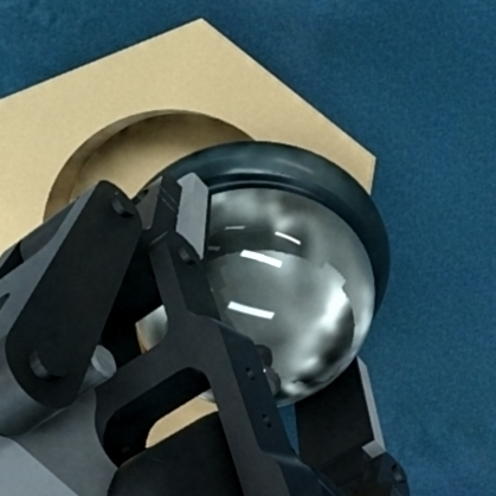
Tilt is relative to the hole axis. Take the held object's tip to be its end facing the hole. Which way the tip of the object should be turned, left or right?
It should be turned to the right.

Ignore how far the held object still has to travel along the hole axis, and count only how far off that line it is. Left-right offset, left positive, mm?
-25.6 mm

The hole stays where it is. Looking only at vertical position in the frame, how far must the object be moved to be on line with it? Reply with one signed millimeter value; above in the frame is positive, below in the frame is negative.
+5.7 mm

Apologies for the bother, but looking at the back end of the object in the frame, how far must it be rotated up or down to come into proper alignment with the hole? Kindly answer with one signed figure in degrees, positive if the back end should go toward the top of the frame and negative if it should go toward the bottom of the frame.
+22.1°
